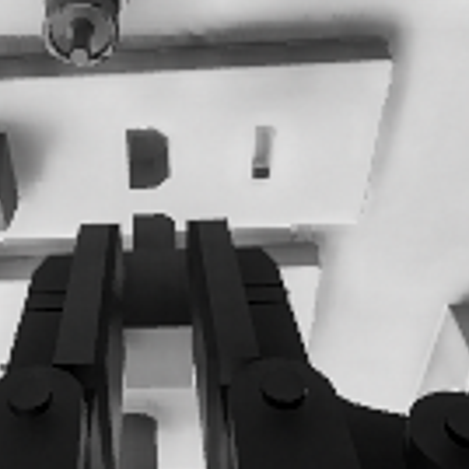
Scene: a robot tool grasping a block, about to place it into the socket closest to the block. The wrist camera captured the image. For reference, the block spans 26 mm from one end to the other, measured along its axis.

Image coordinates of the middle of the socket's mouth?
[149, 159]

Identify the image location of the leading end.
[154, 240]

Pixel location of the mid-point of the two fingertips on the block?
[156, 291]

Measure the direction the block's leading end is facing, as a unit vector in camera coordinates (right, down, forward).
[0.00, -0.70, 0.72]

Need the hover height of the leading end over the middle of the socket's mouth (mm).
29.9 mm

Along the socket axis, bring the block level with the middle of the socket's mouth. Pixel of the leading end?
[148, 146]

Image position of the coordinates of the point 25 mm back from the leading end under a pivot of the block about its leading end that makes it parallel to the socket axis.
[161, 345]

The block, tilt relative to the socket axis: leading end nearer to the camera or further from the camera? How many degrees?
Nearer, 6.0°

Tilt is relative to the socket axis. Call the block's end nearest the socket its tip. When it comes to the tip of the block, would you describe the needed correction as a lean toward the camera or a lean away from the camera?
Away

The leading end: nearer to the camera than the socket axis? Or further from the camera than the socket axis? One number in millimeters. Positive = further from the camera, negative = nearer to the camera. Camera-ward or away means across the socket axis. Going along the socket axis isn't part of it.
-3.8

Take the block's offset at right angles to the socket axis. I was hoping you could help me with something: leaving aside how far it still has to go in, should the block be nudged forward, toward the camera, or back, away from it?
back

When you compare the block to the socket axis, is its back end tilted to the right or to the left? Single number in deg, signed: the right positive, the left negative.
-1.5
